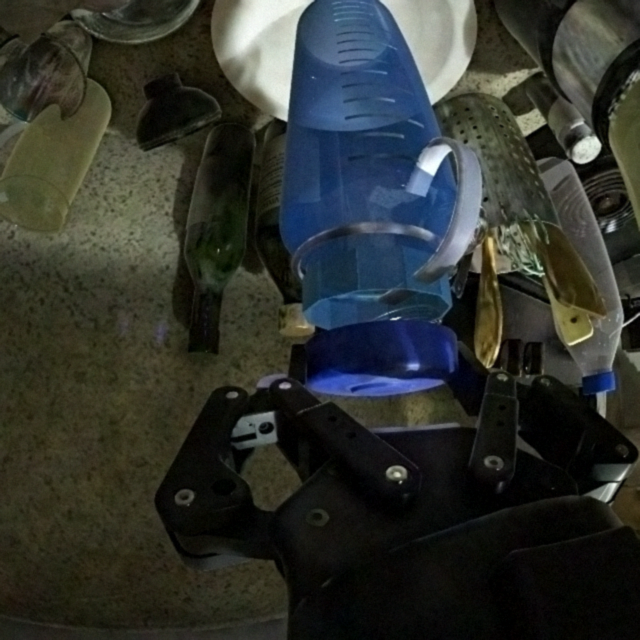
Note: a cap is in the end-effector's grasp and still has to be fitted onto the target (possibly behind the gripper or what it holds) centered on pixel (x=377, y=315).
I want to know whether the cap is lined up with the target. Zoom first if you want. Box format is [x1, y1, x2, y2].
[250, 240, 500, 490]
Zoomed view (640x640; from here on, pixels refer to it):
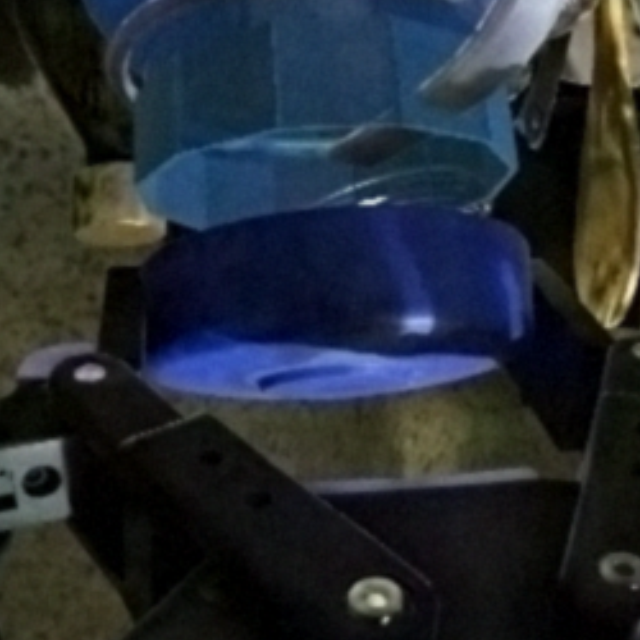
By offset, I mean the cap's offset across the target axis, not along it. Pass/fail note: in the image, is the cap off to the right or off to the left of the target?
Off to the right
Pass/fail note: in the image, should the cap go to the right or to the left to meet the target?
To the left
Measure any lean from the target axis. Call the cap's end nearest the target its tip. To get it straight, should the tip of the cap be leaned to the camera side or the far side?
Lean it 5° to the camera side.
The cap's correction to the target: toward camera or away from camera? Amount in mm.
Toward camera, 15.0 mm.
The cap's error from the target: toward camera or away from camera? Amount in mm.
Away from camera, 15.0 mm.
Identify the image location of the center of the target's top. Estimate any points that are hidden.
(325, 192)
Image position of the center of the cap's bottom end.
(335, 267)
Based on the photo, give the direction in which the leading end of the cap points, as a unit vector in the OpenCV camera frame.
[0.00, -0.94, 0.35]
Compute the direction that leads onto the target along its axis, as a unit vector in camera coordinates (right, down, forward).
[-0.02, -0.96, 0.27]
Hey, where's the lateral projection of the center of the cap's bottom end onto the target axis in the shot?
(329, 250)
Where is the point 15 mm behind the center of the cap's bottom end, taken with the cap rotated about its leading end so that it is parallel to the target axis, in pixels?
(339, 346)
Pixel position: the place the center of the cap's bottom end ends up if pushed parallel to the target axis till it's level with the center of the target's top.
(332, 213)
